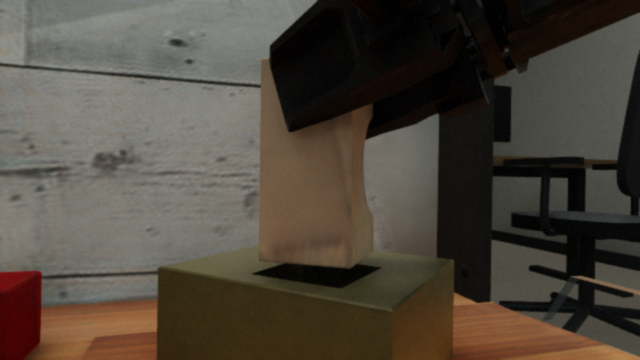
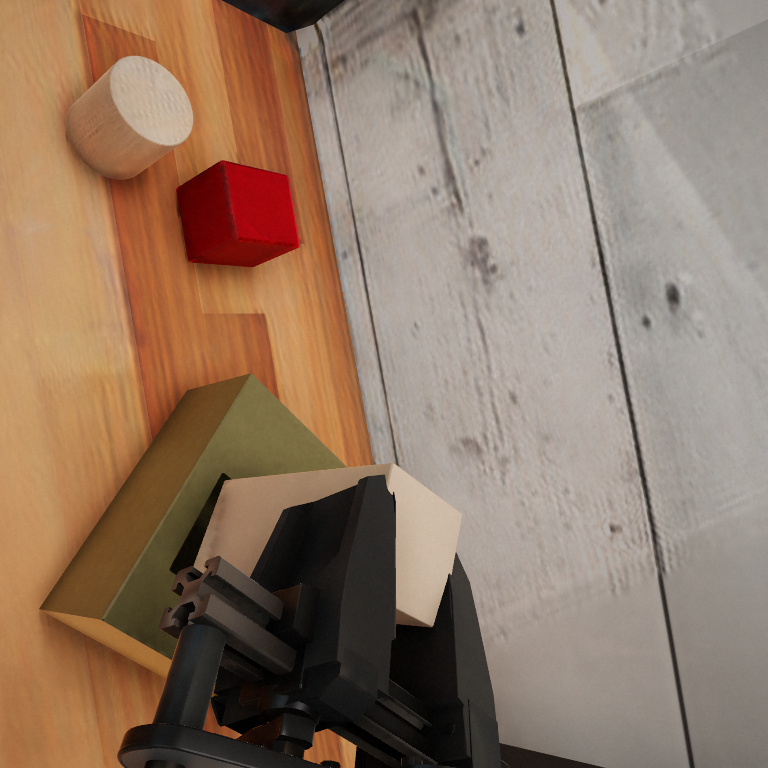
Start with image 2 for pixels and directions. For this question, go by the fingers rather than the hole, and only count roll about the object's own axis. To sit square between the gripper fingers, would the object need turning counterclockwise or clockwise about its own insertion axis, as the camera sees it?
Clockwise

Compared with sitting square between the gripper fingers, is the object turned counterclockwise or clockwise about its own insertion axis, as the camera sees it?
Counterclockwise

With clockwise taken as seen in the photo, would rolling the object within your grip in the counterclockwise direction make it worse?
Yes

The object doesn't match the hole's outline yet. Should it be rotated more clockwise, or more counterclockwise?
It should be rotated more clockwise.

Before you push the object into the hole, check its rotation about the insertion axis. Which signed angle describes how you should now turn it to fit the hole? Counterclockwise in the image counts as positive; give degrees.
-9°

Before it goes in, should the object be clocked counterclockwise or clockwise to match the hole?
clockwise
